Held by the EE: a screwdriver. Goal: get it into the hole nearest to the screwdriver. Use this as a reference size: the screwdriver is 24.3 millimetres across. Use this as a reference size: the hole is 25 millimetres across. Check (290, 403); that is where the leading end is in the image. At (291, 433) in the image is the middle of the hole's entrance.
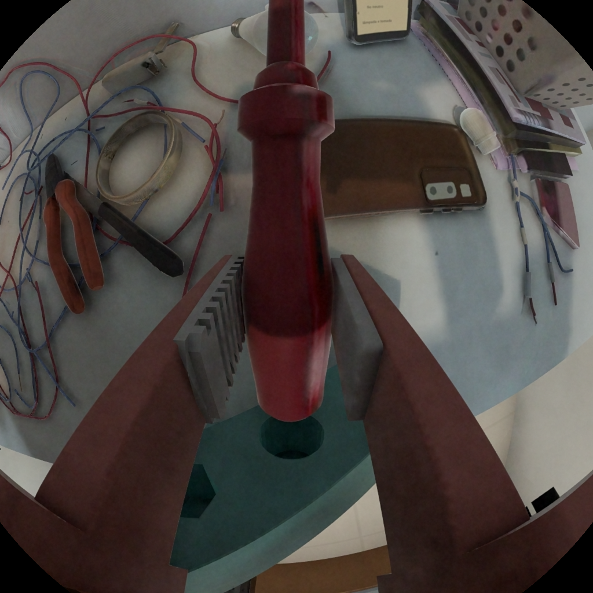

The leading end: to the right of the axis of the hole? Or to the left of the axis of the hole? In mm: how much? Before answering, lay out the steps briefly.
Leading end at (290, 403), hole at (291, 433)
Gap along the axis ≈ 14.5 mm
Pushed straight in, it lands at (290, 430)
Its miss has a component of 1.0 px left
Scale that way ≈ 2.6 px/mm
Offset = 1.0 / 2.6 = 0.4 mm
Answer: Left, 0.4 mm

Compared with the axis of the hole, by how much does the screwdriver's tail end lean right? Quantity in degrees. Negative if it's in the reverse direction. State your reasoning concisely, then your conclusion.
Leading end at (290, 403)
50 mm back along its center line: (287, 266)
If it were straight, that would be at (290, 262)
The difference has a component of 2.3 px left
At about 3.79 px/mm, that's 2.3 / 3.79 = 0.6 mm
Its tail end leans asin(0.6 / 50) = 1° that way, so its leading end points right
Answer: -1

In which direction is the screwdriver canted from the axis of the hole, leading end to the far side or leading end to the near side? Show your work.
Leading end at (290, 403)
50 mm back along its center line: (287, 266)
If it were straight, that would be at (290, 262)
The difference has a component of 3.5 px to the near side
At about 0.76 px/mm, that's 3.5 / 0.76 = 4.6 mm
Its tail end leans asin(4.6 / 50) = 5° that way, so its leading end points to the far side
Answer: Far side

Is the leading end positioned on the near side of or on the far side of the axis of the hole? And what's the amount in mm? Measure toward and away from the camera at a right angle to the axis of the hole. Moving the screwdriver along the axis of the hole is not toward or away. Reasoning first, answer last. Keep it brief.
Leading end at (290, 403), hole at (291, 433)
Gap along the axis ≈ 14.5 mm
Pushed straight in, it lands at (290, 430)
Its miss has a component of 3.4 px to the far side
Scale that way ≈ 1.87 px/mm
Offset = 3.4 / 1.87 = 1.8 mm
Answer: Far side, 1.8 mm
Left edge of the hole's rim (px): (258, 433)
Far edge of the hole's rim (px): (291, 411)
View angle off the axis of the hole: 41 degrees
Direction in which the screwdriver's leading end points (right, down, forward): [0.00, 0.91, 0.41]
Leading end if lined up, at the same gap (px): (291, 407)
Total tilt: 5 degrees
